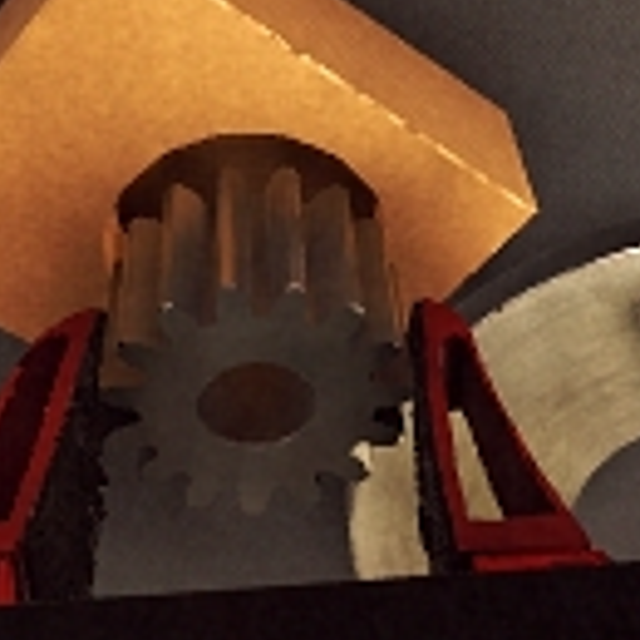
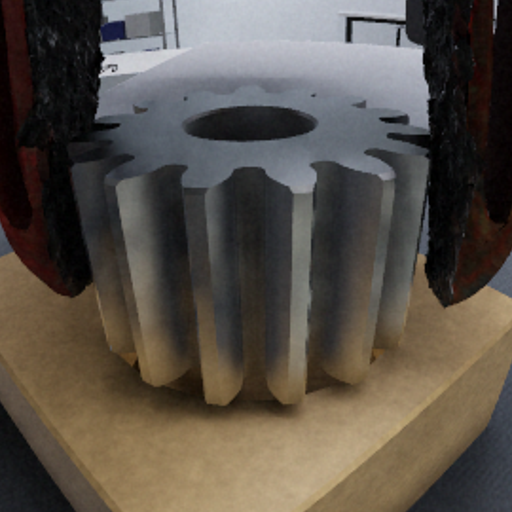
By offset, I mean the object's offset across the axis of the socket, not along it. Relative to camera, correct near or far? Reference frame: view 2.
Far
